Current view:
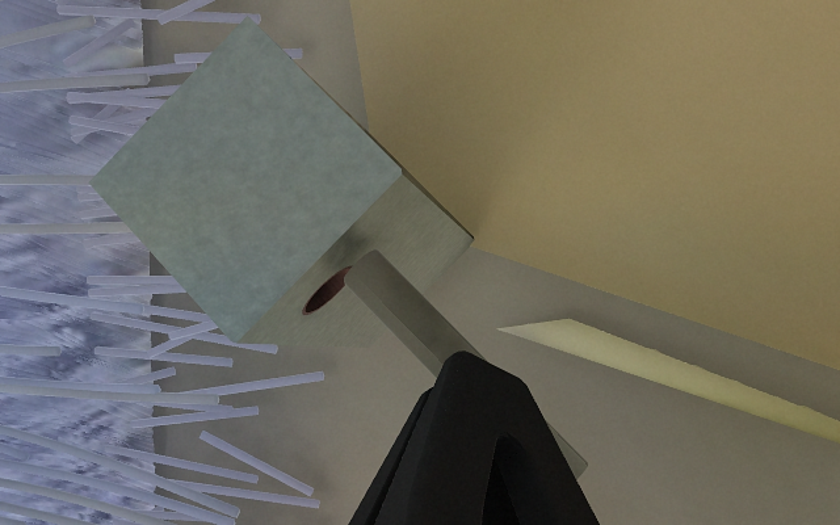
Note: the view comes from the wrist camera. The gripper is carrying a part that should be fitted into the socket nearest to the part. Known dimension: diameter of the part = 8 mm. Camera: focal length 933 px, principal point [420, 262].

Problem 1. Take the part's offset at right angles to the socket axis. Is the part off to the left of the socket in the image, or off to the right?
It's off to the right.
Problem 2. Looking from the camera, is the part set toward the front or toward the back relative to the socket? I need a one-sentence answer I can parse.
It is set toward the front.
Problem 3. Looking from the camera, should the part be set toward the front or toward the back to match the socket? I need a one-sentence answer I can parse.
It should be set toward the back.
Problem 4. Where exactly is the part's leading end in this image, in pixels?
[359, 265]
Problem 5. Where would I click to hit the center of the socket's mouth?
[328, 290]
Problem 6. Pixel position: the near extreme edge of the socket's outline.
[322, 285]
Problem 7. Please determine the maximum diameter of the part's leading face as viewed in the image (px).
47 px
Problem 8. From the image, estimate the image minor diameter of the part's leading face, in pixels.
10 px
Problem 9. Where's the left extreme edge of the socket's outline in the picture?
[306, 312]
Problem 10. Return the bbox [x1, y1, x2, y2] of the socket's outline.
[305, 268, 351, 312]
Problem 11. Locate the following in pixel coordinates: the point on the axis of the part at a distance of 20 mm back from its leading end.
[442, 349]
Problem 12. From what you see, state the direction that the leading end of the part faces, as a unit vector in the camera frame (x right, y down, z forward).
[-0.70, -0.70, 0.18]
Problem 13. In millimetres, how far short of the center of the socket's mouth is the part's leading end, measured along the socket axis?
2.0 mm
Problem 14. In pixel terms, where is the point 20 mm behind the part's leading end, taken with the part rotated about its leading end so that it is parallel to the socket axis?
[441, 350]
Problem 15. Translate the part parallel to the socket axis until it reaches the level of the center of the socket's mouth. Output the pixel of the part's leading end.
[352, 257]
